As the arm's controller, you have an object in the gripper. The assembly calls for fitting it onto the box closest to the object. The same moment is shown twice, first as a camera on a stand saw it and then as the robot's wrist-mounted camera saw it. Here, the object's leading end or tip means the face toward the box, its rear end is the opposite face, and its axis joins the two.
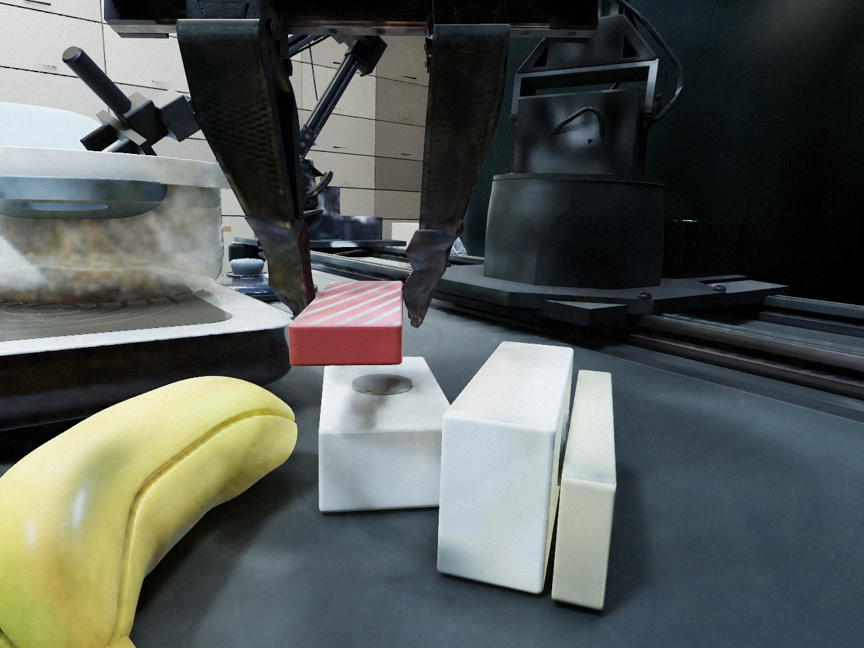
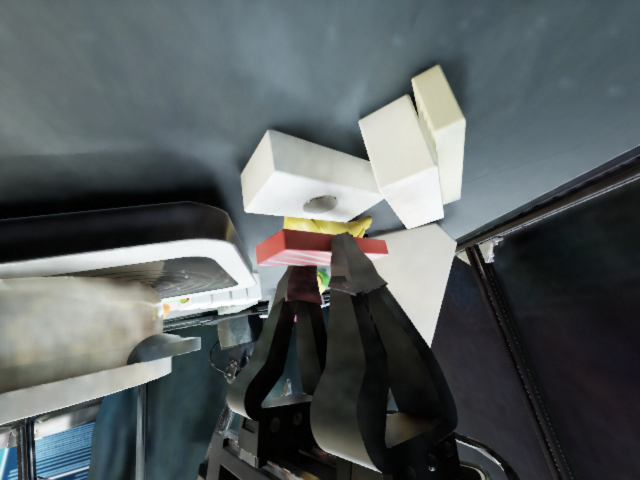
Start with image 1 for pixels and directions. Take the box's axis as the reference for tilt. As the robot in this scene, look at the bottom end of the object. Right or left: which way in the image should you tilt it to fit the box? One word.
left

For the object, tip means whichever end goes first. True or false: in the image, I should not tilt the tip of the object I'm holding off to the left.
False

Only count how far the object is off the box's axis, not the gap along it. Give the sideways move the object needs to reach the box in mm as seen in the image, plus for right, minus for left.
+7.2 mm

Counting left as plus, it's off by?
7.2 mm

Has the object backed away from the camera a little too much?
No

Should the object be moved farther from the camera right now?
Yes

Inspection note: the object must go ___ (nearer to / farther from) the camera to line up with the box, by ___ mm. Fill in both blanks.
Farther from, 6.6 mm
